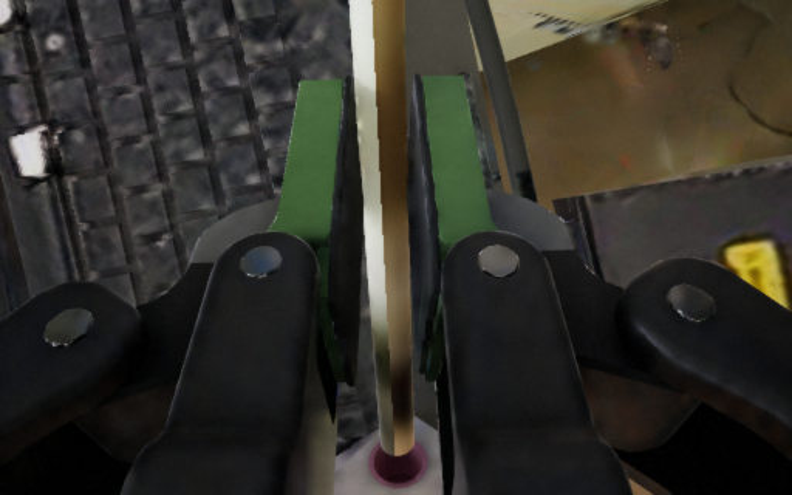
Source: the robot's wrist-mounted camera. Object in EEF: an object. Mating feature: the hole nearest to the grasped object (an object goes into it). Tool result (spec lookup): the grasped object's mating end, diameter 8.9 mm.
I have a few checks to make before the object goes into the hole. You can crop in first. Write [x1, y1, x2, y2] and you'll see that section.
[270, 285, 480, 495]
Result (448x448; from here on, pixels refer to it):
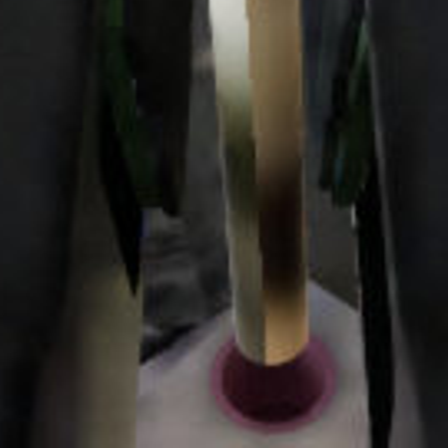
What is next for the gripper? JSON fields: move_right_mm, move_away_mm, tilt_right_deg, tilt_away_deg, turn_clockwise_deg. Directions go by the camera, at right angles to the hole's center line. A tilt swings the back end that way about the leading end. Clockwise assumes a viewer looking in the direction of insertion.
{"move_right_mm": -0.2, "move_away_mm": 0.0, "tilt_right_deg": -1, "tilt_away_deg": -2, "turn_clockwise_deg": 0}
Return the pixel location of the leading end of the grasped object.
(272, 334)
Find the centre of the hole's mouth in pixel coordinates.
(273, 375)
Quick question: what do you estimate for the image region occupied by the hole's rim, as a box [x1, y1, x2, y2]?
[220, 331, 326, 423]
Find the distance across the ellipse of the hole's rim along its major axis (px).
107 px
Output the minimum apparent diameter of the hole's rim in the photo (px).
91 px
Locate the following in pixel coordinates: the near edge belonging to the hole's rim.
(276, 424)
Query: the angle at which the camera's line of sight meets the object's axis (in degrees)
39.6°
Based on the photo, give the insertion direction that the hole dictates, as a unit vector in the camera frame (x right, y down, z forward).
[0.04, 0.85, 0.52]
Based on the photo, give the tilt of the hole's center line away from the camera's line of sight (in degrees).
36.2°
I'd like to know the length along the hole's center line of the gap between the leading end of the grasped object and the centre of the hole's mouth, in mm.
7.8 mm
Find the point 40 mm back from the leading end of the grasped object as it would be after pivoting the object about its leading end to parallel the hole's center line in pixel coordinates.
(255, 79)
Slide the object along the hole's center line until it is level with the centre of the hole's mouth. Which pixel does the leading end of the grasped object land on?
(274, 375)
